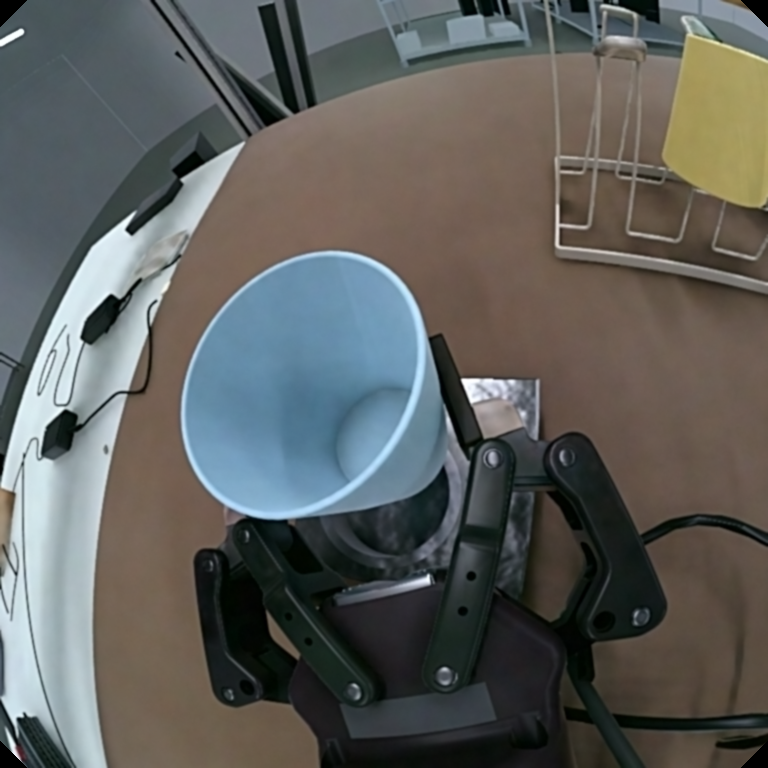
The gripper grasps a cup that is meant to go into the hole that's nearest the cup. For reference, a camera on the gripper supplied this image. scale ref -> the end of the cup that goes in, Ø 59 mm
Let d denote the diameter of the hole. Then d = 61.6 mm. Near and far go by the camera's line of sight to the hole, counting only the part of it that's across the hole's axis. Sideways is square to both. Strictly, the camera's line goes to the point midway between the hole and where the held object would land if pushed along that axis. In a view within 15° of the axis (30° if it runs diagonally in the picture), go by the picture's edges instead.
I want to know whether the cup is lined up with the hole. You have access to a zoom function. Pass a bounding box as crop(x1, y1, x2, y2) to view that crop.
crop(190, 270, 590, 670)
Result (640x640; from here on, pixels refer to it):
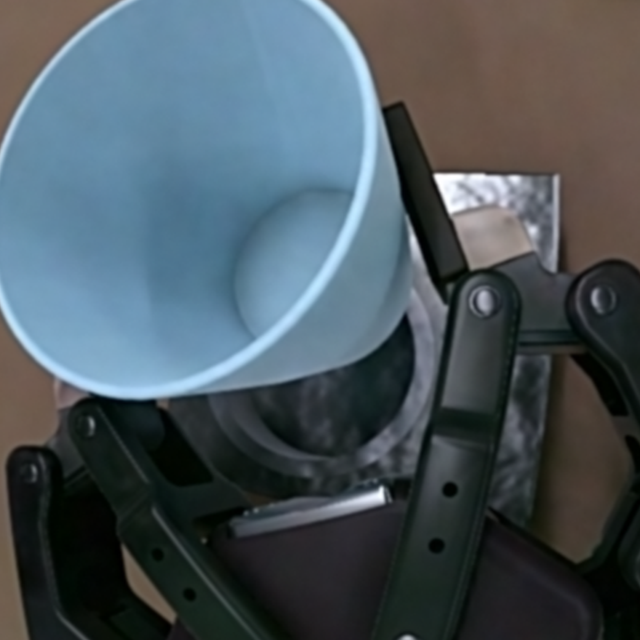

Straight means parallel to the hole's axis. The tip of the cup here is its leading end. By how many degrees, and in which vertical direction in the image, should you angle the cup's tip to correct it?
3° down

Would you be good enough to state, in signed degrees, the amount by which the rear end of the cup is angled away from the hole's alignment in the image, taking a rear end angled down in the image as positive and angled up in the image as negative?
+3°

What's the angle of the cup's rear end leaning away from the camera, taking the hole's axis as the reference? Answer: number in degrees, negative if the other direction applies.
-2

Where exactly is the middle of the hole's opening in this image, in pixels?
(311, 357)

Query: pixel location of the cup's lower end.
(319, 275)

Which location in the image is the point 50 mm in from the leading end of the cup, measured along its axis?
(240, 224)

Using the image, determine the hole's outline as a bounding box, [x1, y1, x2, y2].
[218, 258, 415, 459]

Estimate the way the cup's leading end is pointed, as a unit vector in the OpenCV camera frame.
[0.34, 0.35, 0.87]

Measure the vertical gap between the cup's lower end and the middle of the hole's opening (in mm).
11.1 mm

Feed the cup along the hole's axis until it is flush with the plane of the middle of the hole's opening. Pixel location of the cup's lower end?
(331, 285)
